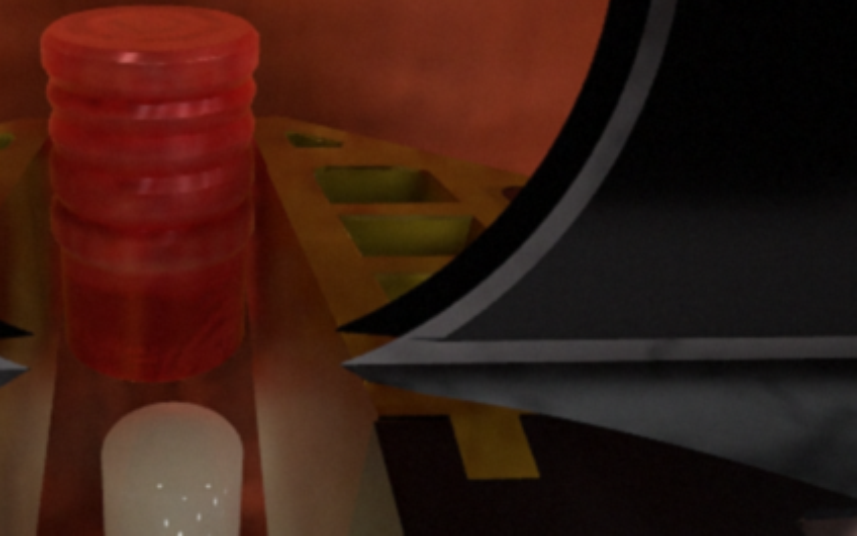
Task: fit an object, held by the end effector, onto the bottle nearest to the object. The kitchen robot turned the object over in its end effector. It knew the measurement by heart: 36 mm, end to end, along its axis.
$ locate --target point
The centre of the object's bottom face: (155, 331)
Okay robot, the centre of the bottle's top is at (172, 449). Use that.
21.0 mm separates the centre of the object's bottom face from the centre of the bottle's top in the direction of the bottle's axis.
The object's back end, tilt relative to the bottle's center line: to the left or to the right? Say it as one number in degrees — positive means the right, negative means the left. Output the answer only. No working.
-1

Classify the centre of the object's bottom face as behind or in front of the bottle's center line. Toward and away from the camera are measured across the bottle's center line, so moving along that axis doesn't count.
In front

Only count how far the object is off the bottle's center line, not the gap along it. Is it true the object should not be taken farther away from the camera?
No

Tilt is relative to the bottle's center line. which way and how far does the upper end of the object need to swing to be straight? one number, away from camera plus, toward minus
-4°

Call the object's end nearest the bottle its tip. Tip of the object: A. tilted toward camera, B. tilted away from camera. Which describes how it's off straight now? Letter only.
A

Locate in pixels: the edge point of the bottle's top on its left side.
(100, 451)

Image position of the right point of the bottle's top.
(243, 448)

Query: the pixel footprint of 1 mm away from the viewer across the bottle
5.7

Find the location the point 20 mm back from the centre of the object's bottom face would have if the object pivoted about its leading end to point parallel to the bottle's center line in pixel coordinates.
(155, 179)

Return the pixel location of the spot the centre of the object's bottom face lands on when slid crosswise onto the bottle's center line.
(173, 316)
